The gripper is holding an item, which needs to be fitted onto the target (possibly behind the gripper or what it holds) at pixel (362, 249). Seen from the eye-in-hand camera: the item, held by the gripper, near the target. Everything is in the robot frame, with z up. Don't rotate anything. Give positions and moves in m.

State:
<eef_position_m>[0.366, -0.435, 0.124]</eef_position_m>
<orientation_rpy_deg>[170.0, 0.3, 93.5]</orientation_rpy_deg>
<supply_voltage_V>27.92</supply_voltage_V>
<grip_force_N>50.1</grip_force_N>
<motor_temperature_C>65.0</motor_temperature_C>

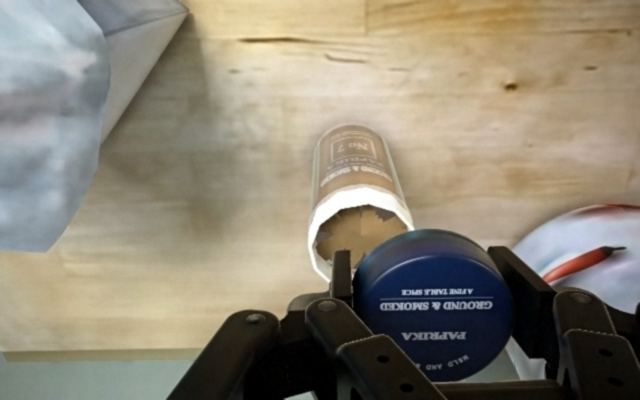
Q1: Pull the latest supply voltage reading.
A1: 27.92 V

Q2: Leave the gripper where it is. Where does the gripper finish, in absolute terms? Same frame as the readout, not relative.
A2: [0.366, -0.435, 0.124]

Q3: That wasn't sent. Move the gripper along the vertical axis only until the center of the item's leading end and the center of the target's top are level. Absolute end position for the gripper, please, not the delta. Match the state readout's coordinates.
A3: [0.366, -0.435, 0.089]
